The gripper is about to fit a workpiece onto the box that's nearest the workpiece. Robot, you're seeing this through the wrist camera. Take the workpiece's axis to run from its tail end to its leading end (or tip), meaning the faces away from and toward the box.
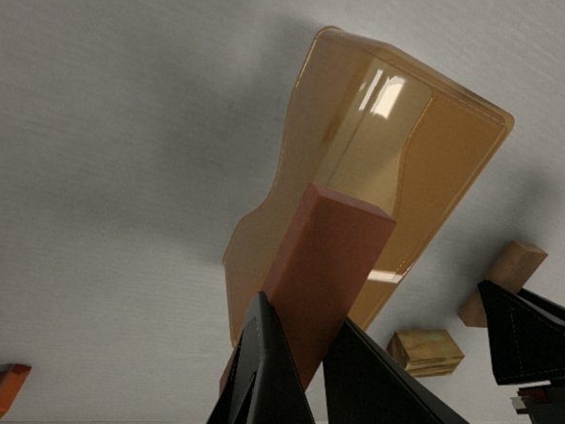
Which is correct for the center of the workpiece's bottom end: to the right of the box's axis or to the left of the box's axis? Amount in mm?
left, 32.0 mm
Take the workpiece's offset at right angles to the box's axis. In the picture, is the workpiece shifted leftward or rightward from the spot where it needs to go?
It's shifted leftward.
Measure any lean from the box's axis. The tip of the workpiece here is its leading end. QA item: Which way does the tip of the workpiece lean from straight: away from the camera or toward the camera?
The tip leans 8° away from the camera.
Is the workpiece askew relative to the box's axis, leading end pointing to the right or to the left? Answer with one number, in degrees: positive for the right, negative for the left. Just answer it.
-3
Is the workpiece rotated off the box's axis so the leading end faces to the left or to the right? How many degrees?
left, 3°
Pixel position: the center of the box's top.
(361, 253)
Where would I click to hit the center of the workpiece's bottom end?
(294, 298)
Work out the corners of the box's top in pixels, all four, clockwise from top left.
(393, 61), (514, 128), (343, 362), (240, 353)
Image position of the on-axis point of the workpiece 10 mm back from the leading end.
(299, 316)
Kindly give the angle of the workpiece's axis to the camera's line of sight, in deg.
41°
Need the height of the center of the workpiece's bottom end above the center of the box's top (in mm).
14.0 mm
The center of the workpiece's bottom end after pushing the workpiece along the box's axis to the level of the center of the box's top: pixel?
(288, 272)
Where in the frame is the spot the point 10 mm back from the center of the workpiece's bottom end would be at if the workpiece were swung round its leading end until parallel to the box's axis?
(299, 319)
